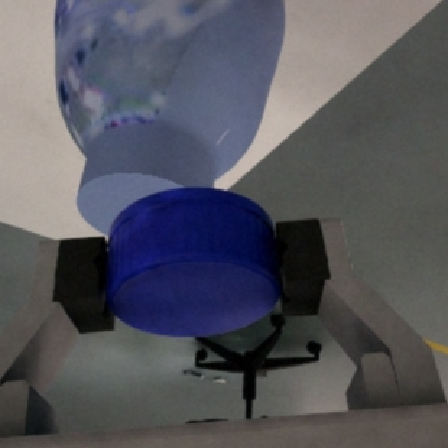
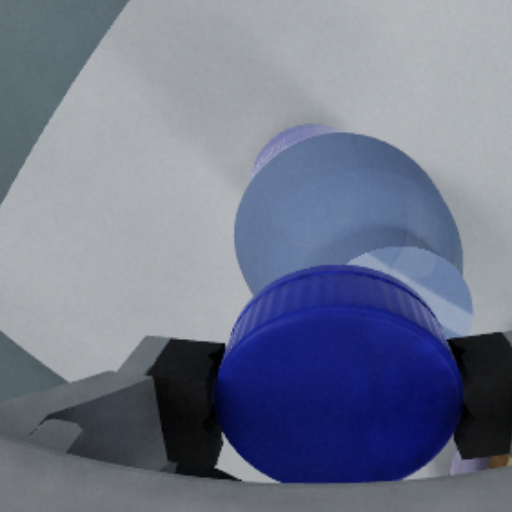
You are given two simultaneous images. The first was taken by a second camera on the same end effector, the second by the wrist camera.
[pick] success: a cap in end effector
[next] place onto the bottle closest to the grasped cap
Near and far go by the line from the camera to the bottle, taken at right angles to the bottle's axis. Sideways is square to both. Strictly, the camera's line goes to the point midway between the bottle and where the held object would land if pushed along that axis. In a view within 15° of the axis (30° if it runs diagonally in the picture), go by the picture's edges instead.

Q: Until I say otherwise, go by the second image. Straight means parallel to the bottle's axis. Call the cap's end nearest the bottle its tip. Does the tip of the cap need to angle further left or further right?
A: Further left
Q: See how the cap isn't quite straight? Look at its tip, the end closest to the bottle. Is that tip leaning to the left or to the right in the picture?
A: Right
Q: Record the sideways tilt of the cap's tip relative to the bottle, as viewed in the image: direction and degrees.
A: Right, 8°
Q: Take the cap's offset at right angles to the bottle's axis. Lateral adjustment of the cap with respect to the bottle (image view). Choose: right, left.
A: Right
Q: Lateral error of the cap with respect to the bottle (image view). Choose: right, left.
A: Left
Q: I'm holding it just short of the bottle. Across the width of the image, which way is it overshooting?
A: To the left.
